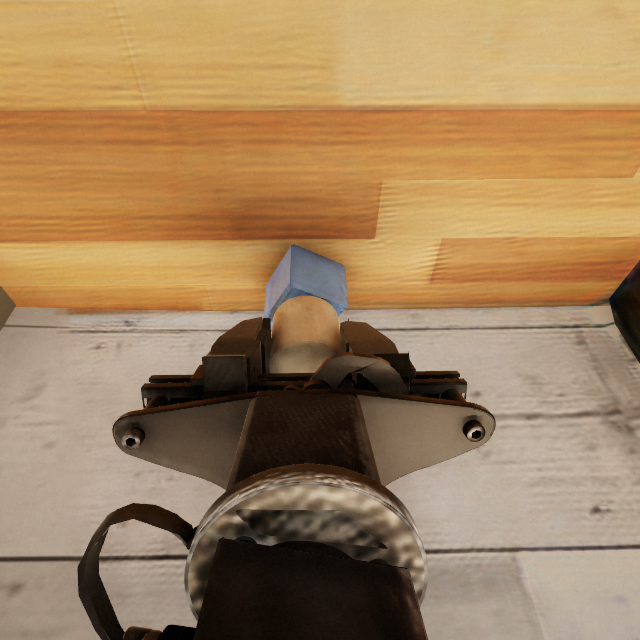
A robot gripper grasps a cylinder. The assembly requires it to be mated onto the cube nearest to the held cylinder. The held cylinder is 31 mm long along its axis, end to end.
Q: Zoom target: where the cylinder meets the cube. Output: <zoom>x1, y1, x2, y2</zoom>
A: <zoom>210, 220, 430, 440</zoom>
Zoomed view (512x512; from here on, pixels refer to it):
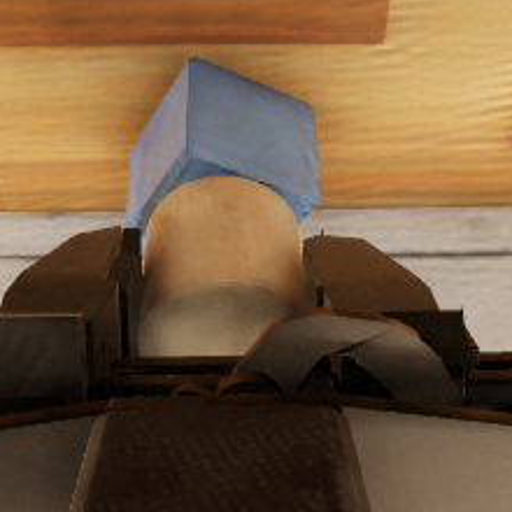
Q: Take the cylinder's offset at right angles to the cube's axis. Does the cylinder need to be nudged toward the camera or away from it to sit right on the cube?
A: Away from it
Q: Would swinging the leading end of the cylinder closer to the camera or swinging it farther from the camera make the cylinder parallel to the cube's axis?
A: closer
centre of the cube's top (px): (221, 223)
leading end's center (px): (222, 235)
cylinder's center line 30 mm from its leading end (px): (224, 346)
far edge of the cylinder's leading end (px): (222, 292)
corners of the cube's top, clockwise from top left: (187, 153), (323, 203), (250, 284), (124, 243)
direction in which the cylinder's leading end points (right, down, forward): [-0.03, -0.61, 0.79]
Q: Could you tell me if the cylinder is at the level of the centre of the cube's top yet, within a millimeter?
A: no
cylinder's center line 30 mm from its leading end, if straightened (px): (222, 369)
